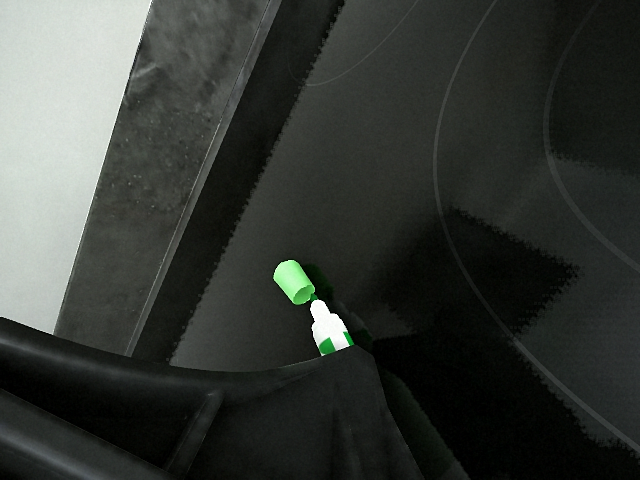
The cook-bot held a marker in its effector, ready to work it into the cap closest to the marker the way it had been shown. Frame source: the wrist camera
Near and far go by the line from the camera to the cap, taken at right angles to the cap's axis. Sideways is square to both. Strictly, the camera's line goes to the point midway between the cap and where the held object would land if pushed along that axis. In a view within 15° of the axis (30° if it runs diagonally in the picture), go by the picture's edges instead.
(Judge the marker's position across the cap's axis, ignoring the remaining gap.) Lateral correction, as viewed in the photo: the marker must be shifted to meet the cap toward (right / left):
Left
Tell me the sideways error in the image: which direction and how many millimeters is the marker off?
Right, 4.0 mm
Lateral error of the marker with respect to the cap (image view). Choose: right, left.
Right
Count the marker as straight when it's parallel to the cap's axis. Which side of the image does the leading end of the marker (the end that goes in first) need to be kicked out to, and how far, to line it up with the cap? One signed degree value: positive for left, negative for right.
11°
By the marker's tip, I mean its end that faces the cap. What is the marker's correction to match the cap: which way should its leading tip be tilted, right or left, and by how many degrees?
Left, 11 degrees
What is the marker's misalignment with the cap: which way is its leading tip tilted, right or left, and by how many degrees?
Right, 11 degrees
